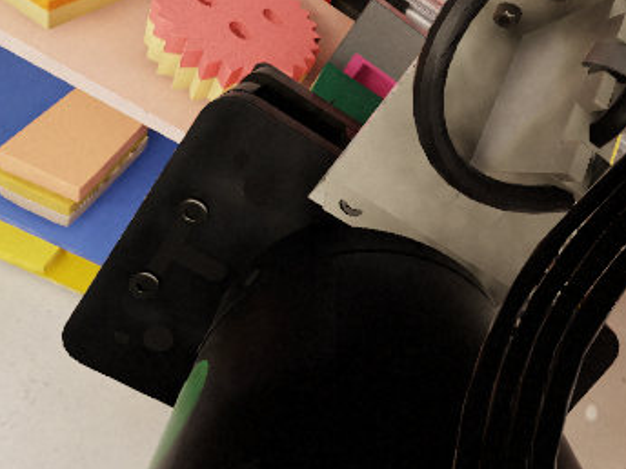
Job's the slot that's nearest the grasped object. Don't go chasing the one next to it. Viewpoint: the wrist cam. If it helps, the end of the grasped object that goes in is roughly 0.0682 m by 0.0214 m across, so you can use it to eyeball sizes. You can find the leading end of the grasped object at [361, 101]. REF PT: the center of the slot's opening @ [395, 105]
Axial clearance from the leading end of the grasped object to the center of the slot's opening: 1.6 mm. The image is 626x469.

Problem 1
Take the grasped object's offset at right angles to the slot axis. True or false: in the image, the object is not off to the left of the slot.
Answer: False
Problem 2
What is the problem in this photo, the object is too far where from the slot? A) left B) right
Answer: A
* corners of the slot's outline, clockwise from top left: [363, 62], [446, 121], [425, 145], [344, 88]
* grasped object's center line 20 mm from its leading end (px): [359, 112]
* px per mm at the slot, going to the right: 1.5
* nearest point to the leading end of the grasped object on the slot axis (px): [395, 106]
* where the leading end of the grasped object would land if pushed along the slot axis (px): [361, 100]
